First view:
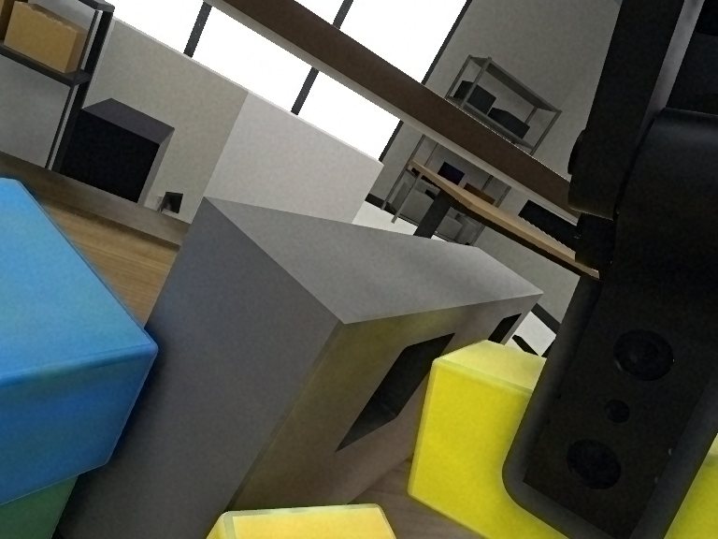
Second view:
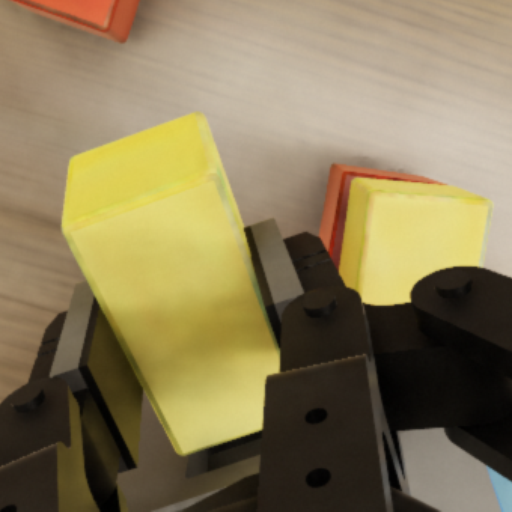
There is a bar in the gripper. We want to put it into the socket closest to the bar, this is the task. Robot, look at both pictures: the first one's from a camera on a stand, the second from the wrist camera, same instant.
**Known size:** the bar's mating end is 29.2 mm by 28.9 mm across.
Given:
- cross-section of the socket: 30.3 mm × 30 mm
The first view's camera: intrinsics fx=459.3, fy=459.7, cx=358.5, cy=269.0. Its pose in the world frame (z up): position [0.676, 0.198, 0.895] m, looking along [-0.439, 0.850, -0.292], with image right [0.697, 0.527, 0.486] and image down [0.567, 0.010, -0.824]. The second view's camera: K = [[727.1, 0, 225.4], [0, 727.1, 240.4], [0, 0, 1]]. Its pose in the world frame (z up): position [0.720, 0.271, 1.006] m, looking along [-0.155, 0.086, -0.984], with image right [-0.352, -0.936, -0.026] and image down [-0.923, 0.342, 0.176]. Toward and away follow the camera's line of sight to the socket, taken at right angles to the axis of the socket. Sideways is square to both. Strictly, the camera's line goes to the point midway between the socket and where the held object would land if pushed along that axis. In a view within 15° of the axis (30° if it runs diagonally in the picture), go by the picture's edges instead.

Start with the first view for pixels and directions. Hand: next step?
Tilt the bar's back end 19.0° toward the bottom of the picture and 12.2° to the far side, pivoting on its leading end. Roll it 2.5° clockwise, as seen from its back end. Move the bar 3.8 mm toward the bottom of the picture and 2.3 mm to the far side. Then slide it straight in.

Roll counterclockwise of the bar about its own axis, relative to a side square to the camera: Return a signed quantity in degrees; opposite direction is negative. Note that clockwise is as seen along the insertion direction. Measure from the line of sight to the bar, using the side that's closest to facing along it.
+22.7

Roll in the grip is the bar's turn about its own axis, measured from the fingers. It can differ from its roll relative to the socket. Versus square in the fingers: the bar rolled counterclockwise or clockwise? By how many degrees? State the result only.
1.3° counterclockwise
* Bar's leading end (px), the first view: [446, 407]
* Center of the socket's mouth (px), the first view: [399, 388]
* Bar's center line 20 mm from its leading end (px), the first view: [538, 445]
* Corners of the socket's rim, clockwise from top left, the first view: [404, 347], [456, 332], [396, 417], [333, 453]
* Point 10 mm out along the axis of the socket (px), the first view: [432, 418]
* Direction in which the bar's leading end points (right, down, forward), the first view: [-0.81, -0.21, 0.55]
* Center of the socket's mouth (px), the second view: [249, 428]
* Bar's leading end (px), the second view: [234, 392]
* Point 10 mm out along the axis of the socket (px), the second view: [234, 390]
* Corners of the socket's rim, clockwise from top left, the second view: [194, 421], [305, 384], [315, 436], [184, 479]
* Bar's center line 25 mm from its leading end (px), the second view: [198, 310]
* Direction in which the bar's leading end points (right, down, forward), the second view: [0.30, 0.80, 0.52]
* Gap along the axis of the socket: 11.2 mm
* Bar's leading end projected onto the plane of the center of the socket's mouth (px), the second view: [251, 436]
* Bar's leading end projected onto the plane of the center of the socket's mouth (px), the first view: [408, 374]
